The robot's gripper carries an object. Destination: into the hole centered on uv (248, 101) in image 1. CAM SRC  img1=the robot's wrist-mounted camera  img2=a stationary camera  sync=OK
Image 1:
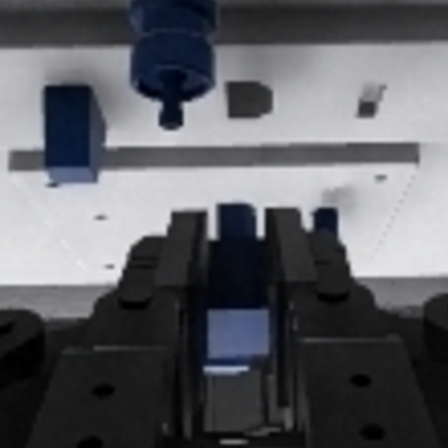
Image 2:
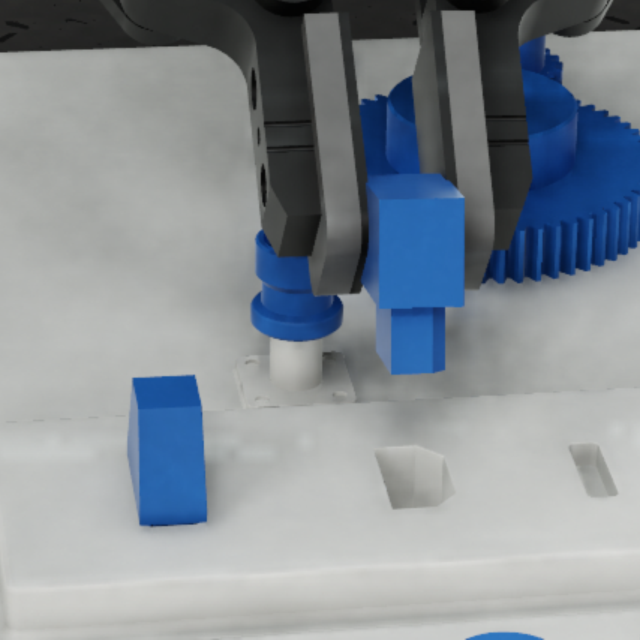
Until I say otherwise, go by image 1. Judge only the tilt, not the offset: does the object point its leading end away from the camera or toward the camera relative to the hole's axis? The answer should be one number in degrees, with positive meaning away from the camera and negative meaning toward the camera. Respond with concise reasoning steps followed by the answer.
If it were straight, the object would be seen about 73° from end-on
It's seen about 57° from end-on
Its rear end leans 73 - 57 = 16° toward the camera, so its leading end points away from the camera
So: 16
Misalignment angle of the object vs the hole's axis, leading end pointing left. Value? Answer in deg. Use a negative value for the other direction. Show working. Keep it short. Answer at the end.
Leading end at (236, 223)
20 mm back along its center line: (238, 307)
If it were straight, that would be at (237, 315)
The difference has a component of 1.4 px right
At about 4.89 px/mm, that's 1.4 / 4.89 = 0.3 mm
Its rear end leans asin(0.3 / 20) = 1° that way, so its leading end points left
So: 1
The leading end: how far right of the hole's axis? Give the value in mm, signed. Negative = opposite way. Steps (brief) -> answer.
Leading end at (236, 223), hole at (248, 101)
Gap along the axis ≈ 24.7 mm
Pushed straight in, it lands at (236, 120)
Its miss has a component of 12.6 px left
Scale that way ≈ 4.44 px/mm
Offset = 12.6 / 4.44 = 2.8 mm
So: -2.8
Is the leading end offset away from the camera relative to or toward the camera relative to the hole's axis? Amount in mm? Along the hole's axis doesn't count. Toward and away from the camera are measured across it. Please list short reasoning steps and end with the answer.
Image 1: leading end at (236, 223), hole at (248, 101)
Image 2: leading end at (410, 361), hole at (415, 476)
Let g be the gap along the axis, d the offset away from image 1's camera, and s the offset to the right in image 1
s ≈ -2.8 mm
In image 1 it looks 26.4 mm out along the axis: 0.9 g + 0.44 d = 26.4
In image 2 it looks 16.6 mm out along the axis: 0.87 g - 0.48 d + 0.08 s = 16.6
Solving: g = 24.6 mm, d = 9.6 mm
So: away, 9.6 mm
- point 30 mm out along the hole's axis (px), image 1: (250, 233)
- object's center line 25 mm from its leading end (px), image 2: (411, 191)
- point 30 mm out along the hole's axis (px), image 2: (421, 298)
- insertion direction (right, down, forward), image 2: [-0.05, 0.91, 0.42]
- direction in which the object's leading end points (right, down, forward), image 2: [-0.01, 0.99, 0.16]
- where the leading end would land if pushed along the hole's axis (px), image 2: (406, 509)
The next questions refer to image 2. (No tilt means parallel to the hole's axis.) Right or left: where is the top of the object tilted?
left
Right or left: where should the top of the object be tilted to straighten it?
right
